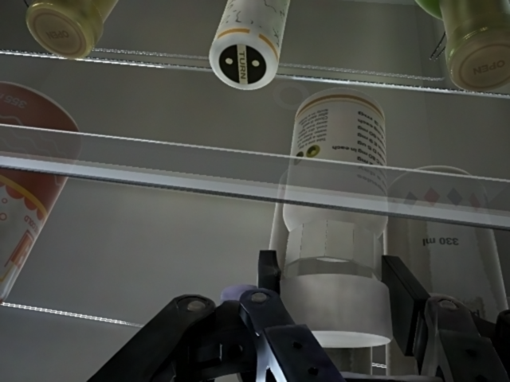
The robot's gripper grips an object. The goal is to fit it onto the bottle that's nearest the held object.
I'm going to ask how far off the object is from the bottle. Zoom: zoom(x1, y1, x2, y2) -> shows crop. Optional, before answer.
zoom(250, 190, 440, 380)
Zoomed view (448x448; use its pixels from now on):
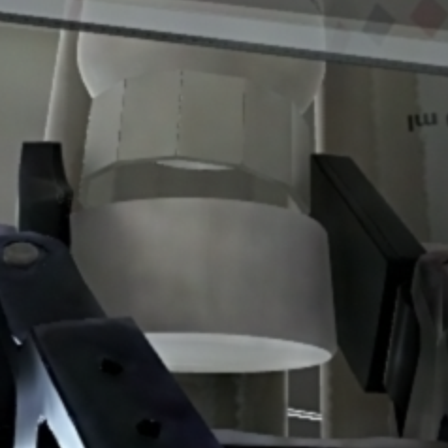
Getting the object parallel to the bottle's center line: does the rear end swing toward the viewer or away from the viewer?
toward
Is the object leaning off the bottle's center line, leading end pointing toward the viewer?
yes
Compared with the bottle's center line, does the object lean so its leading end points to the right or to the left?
left
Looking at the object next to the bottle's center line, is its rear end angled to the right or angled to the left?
right
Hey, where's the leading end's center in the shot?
(186, 235)
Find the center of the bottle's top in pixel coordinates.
(190, 207)
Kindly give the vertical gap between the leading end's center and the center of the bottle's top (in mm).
5.0
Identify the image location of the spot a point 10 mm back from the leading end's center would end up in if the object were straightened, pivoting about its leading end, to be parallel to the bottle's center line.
(182, 296)
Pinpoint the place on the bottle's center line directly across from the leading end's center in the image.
(188, 236)
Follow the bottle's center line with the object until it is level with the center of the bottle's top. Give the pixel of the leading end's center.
(187, 206)
